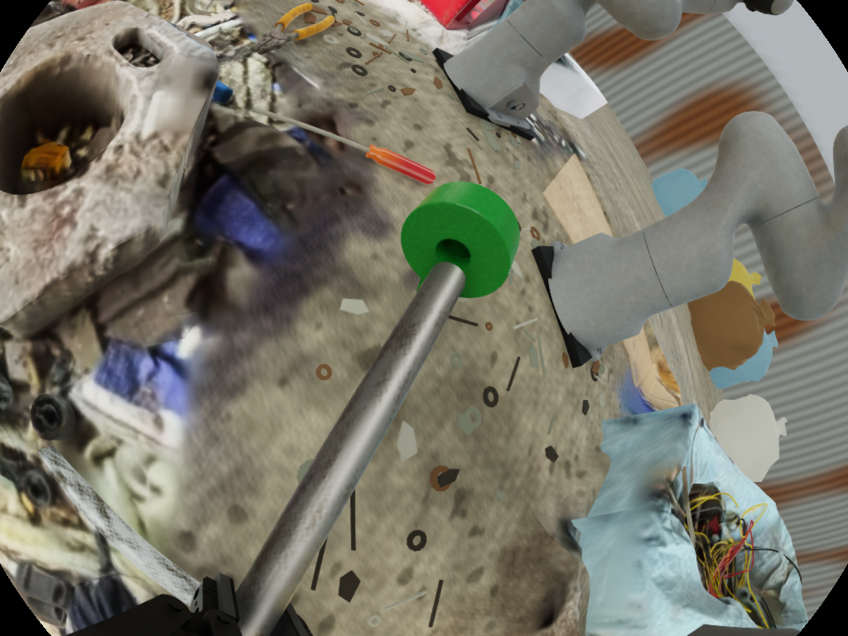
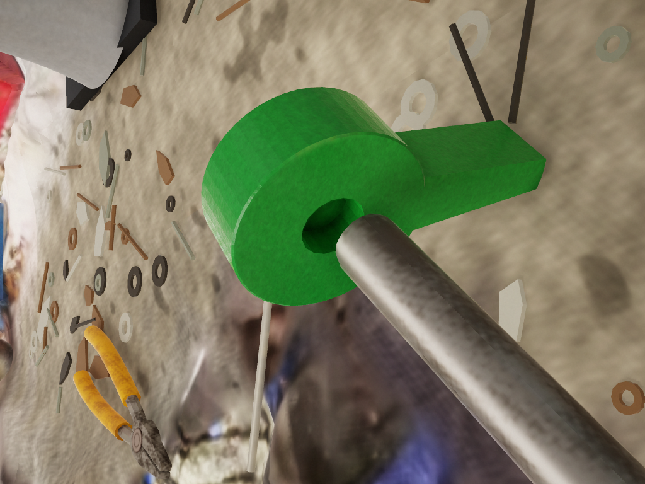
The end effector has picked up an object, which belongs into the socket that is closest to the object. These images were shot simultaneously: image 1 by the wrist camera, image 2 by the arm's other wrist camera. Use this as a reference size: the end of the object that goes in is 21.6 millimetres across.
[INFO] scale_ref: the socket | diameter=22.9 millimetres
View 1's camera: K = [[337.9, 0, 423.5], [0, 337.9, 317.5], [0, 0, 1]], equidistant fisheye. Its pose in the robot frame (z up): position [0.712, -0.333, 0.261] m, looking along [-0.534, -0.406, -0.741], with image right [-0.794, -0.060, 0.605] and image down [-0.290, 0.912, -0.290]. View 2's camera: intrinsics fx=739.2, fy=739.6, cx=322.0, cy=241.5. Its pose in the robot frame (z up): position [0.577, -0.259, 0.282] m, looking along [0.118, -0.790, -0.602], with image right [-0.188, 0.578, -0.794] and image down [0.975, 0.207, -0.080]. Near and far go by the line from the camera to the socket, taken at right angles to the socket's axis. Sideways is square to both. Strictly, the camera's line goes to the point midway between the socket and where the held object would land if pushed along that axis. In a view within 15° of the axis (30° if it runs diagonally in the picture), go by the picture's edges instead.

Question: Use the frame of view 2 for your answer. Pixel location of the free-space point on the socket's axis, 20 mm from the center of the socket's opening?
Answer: (361, 264)

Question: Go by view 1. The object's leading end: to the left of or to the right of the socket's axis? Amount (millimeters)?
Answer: 4.6 mm right

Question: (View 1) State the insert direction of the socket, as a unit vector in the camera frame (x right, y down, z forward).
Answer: [0.40, -0.69, 0.60]

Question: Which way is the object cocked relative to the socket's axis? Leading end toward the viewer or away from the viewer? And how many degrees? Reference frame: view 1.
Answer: 6° toward

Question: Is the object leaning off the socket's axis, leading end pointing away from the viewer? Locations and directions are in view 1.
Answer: no

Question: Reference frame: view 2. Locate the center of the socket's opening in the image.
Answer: (333, 226)

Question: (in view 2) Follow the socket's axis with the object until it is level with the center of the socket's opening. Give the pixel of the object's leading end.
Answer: (342, 214)

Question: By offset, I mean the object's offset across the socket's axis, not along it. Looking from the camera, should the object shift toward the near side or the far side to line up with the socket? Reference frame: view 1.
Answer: Near side

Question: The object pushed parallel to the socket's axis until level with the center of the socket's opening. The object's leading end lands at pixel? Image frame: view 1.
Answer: (457, 261)

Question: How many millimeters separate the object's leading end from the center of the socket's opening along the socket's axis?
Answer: 13.6 mm

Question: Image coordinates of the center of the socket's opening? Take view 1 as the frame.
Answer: (452, 254)

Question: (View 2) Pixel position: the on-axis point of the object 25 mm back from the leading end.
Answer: (408, 288)

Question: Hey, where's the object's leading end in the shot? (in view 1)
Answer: (449, 274)

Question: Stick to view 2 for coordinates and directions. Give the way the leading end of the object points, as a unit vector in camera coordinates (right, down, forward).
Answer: [-0.53, -0.59, 0.61]

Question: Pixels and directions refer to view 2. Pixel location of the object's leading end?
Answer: (361, 239)
